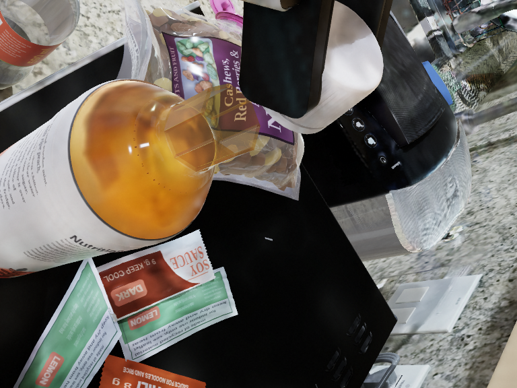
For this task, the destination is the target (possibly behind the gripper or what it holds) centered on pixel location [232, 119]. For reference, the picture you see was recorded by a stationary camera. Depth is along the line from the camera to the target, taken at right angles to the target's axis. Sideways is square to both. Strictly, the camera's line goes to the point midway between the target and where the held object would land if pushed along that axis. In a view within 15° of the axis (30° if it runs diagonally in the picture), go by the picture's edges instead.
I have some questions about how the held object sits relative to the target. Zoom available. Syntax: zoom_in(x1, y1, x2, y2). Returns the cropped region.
zoom_in(150, 0, 380, 230)
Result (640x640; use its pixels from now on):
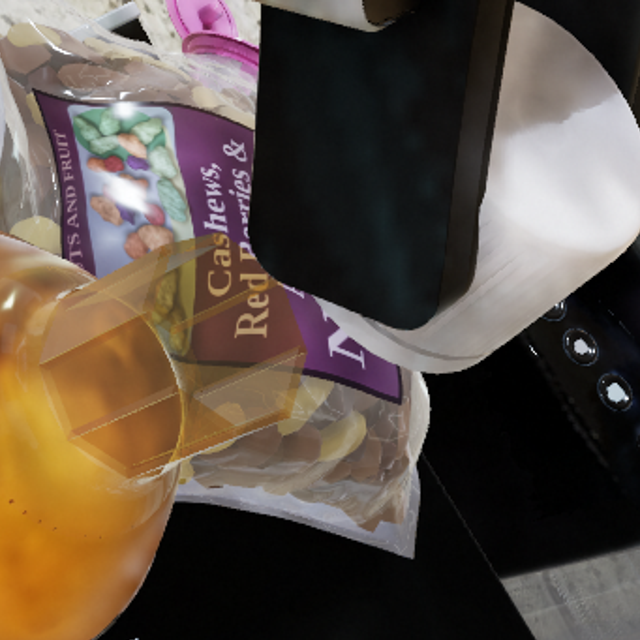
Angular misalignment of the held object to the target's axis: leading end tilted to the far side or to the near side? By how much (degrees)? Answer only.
far side, 3°
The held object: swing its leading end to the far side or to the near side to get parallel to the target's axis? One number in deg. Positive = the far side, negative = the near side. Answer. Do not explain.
-3
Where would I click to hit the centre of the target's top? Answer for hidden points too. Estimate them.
(228, 333)
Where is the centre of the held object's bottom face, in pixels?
(398, 245)
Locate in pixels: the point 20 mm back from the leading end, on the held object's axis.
(516, 141)
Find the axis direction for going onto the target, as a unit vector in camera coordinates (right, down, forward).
[-0.68, 0.22, 0.70]
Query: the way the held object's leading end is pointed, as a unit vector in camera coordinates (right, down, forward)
[-0.54, 0.38, 0.75]
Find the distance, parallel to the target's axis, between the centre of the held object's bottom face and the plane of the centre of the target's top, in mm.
28.8 mm
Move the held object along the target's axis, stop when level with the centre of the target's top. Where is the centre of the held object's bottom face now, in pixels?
(223, 327)
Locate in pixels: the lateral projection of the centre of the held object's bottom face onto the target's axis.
(403, 251)
